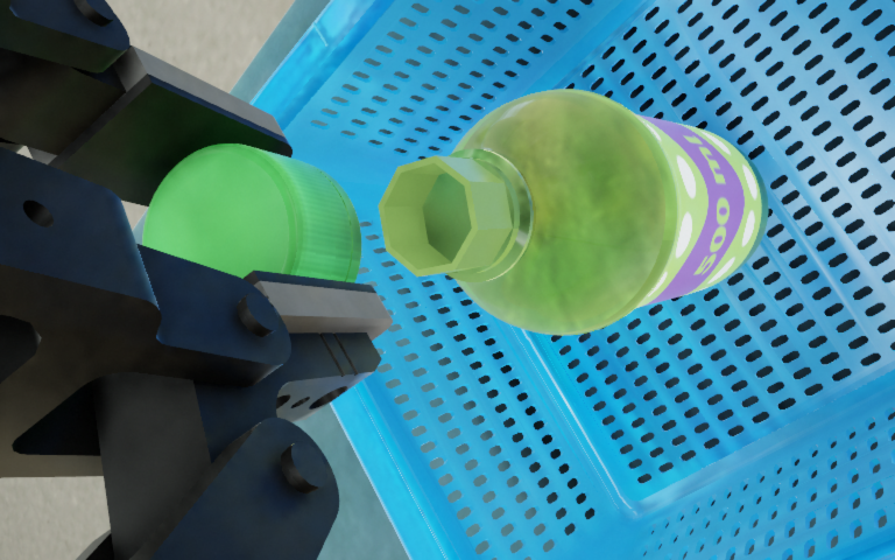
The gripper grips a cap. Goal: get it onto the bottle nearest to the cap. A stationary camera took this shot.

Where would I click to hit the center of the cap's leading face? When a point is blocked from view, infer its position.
(282, 249)
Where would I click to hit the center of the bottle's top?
(425, 217)
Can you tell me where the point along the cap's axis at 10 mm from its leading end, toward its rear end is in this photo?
(248, 243)
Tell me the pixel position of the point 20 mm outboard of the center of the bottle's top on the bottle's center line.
(364, 218)
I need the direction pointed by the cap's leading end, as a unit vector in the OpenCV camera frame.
[0.35, 0.06, 0.93]
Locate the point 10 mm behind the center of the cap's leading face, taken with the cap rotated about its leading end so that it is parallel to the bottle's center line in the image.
(237, 252)
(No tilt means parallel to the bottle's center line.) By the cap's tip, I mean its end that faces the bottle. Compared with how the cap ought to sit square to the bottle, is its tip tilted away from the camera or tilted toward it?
Away from the camera
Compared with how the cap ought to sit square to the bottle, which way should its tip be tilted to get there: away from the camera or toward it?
Toward it
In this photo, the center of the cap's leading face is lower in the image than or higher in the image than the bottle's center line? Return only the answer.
lower
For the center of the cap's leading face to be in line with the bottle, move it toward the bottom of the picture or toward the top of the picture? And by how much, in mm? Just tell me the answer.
4.8 mm up
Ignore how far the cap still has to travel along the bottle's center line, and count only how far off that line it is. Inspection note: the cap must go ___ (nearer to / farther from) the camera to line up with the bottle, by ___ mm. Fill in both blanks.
Nearer to, 5.5 mm
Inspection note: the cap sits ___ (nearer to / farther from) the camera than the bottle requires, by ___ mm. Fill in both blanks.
Farther from, 5.5 mm
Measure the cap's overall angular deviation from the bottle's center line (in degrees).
15
